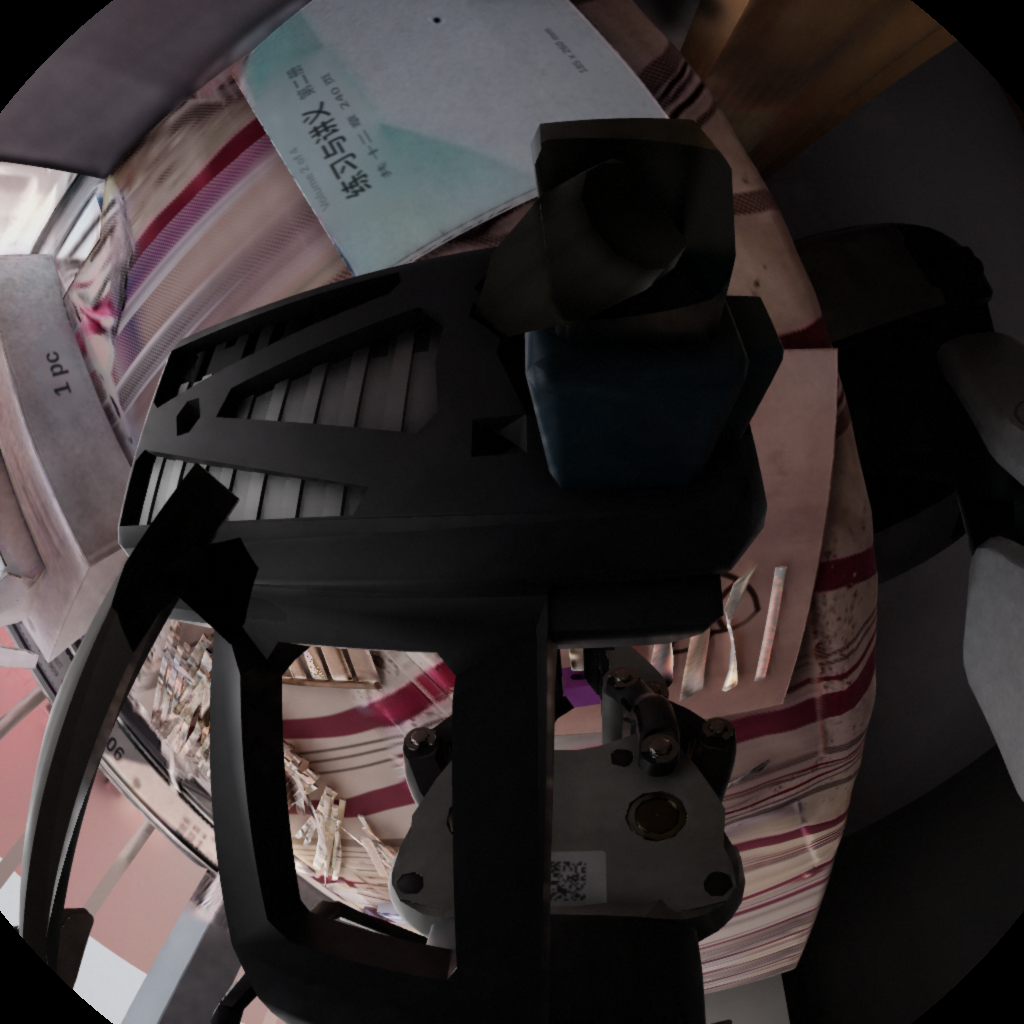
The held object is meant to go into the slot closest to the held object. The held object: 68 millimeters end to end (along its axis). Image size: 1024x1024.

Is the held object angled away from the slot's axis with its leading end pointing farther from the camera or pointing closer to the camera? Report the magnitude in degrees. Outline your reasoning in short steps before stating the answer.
If it were straight, the held object would be seen about 29° from end-on
It's seen about 29° from end-on
Its tail end leans 29 - 29 = 0°
So: 0°
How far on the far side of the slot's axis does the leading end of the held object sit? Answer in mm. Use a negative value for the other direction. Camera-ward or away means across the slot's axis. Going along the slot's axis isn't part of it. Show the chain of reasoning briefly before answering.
Leading end at (580, 669), slot at (581, 676)
Gap along the axis ≈ 2.4 mm
Pushed straight in, it lands at (580, 671)
Its miss has a component of 4.9 px farther from the camera
Scale that way ≈ 1.84 px/mm
Offset = 4.9 / 1.84 = 2.7 mm
So: 2.7
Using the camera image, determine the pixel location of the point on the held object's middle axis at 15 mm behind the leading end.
(579, 652)
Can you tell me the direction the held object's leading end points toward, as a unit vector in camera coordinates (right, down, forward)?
[0.15, 0.75, 0.64]
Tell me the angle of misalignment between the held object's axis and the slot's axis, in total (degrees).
1°
